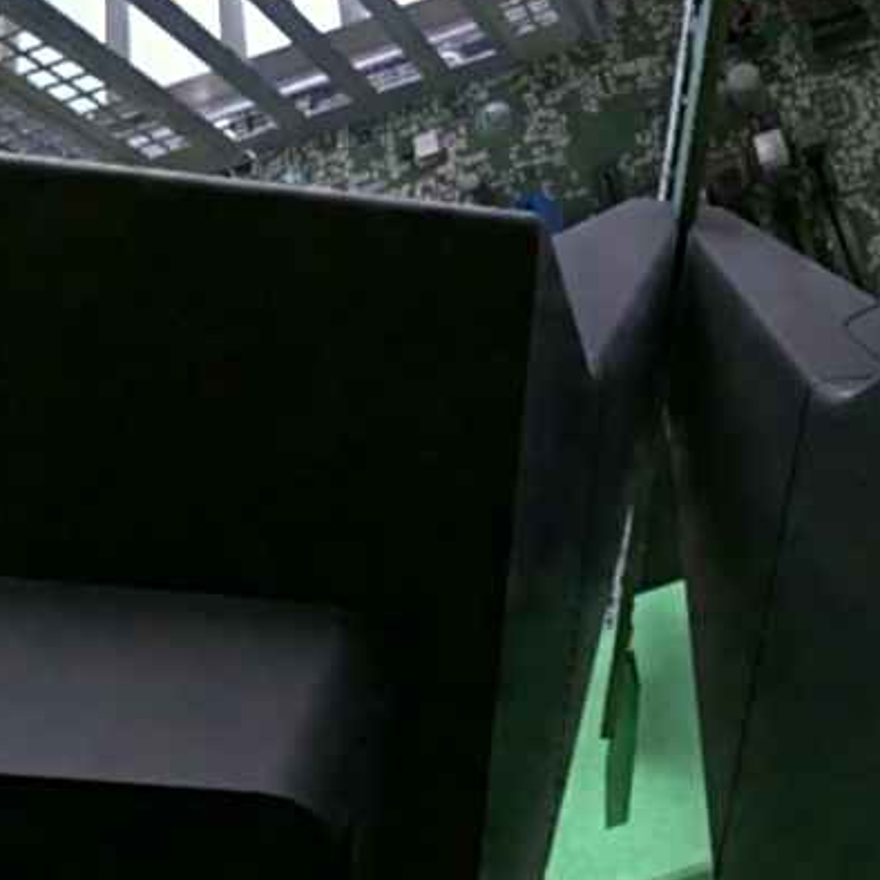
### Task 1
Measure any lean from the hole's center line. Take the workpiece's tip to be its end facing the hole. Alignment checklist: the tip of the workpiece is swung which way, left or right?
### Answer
left
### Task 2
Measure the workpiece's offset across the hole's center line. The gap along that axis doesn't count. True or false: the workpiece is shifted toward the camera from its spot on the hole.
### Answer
False
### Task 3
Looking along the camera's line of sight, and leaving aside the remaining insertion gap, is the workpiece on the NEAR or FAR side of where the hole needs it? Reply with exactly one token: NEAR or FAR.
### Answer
FAR
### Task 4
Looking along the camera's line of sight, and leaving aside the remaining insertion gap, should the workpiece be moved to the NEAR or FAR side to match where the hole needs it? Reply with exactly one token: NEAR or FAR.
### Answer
NEAR
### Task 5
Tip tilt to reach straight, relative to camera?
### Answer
27° toward the camera.
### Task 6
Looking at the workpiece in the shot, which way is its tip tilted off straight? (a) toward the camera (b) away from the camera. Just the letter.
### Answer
b
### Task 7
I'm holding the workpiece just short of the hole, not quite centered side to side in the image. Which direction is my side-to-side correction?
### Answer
Leftward.
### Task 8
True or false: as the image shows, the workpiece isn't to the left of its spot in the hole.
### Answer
True
